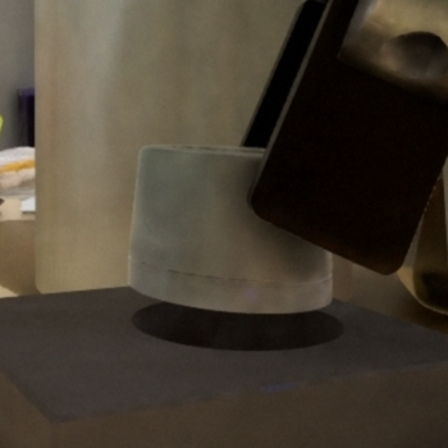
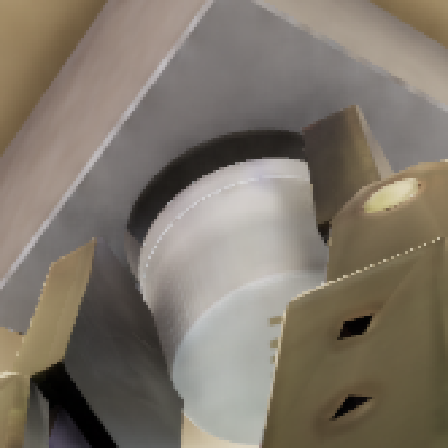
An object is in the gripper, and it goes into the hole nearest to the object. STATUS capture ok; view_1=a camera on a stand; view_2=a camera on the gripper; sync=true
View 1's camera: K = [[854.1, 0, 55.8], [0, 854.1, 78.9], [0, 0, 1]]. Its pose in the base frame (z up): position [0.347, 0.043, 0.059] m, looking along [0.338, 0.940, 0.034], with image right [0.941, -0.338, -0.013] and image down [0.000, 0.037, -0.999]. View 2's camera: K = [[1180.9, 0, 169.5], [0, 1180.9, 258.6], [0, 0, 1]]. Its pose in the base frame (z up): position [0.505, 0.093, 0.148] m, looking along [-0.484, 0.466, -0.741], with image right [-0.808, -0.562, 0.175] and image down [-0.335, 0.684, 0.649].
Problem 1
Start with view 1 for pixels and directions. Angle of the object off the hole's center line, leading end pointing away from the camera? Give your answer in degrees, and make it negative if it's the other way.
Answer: 0

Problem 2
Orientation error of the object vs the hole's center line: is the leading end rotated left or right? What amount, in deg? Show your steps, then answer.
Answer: Leading end at [227, 287]
20 mm back along its center line: [232, 161]
If it were straight, that would be at [225, 160]
The difference has a component of 7.6 px right
At about 6.42 px/mm, that's 7.6 / 6.42 = 1.2 mm
Its back end leans asin(1.2 / 20) = 3° that way, so its leading end points left
=> left, 3 degrees
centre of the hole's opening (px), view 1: [235, 320]
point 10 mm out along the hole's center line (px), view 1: [234, 257]
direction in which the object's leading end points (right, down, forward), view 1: [-0.04, 1.00, -0.02]
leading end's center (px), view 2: [254, 256]
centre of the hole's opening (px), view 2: [242, 227]
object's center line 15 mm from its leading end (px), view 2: [278, 328]
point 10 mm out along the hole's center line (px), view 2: [258, 274]
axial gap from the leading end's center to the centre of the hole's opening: 5.2 mm
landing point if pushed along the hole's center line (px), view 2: [245, 232]
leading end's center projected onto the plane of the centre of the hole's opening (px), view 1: [228, 320]

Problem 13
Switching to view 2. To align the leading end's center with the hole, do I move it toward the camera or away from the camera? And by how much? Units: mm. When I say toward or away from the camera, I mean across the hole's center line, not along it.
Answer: toward, 1.1 mm

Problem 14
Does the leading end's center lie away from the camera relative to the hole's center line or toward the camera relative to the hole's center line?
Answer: away
